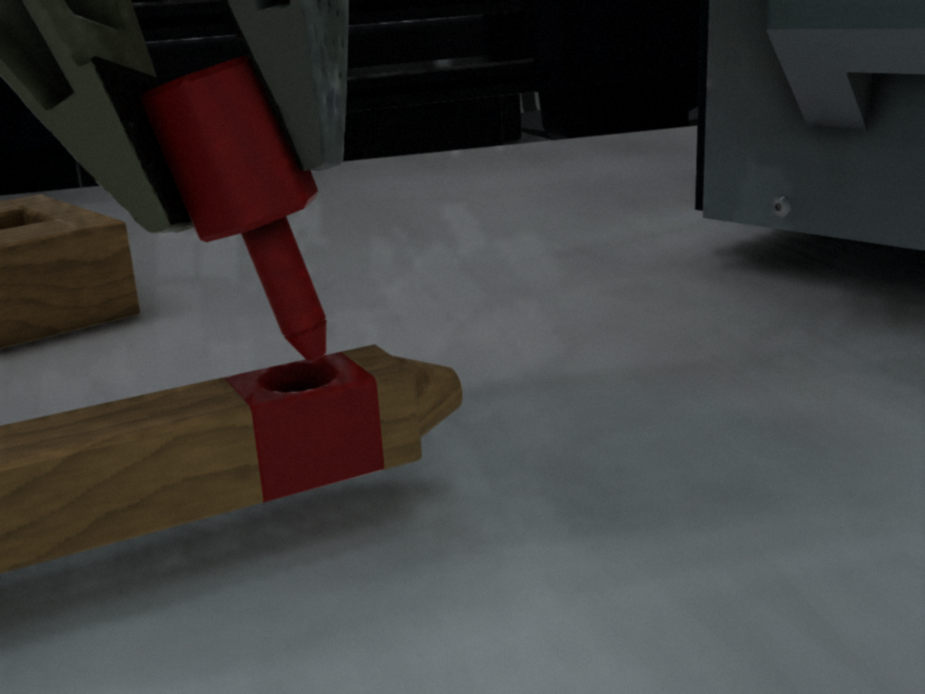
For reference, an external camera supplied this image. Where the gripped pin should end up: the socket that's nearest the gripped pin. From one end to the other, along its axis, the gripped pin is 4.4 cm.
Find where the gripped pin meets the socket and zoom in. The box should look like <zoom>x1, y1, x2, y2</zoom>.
<zoom>160, 150, 500, 490</zoom>
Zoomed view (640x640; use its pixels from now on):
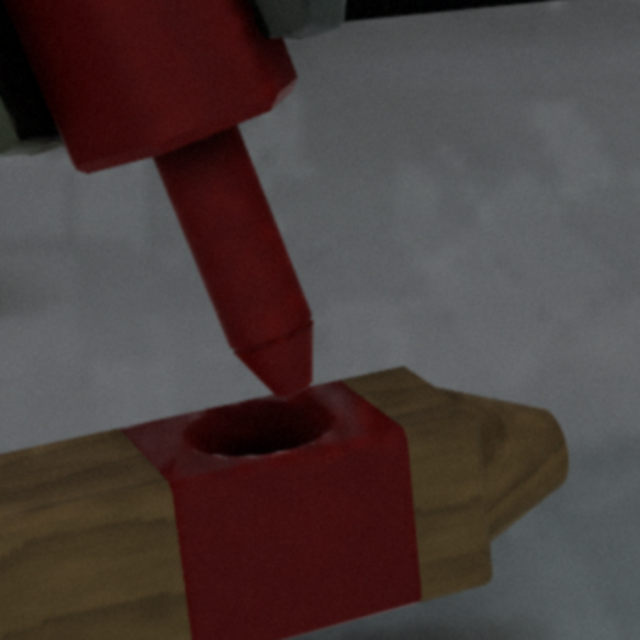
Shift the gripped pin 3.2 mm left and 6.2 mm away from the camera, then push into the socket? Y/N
No. Swing the gripped pin's upper end 14.9 degrees right and 5.8 degrees toward the camera, pivoting on its leading end. Then make that move, and guide it straight in.
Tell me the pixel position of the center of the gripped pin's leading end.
x=294, y=390
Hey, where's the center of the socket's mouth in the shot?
x=258, y=427
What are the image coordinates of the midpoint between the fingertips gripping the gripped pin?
x=170, y=83
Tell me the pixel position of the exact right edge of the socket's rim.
x=328, y=419
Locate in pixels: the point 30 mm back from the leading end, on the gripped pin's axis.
x=152, y=33
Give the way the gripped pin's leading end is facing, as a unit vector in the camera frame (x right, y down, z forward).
[0.33, 0.91, 0.26]
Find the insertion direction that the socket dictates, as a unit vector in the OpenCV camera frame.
[0.06, 0.94, 0.33]
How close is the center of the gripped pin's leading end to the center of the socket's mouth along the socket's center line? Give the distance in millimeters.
5.0 mm
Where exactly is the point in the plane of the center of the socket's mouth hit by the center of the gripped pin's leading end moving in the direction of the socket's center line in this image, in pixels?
x=301, y=449
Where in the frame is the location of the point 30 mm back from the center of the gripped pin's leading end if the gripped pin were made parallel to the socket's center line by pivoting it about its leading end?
x=253, y=15
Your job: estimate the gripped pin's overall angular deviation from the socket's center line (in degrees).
16.0 degrees
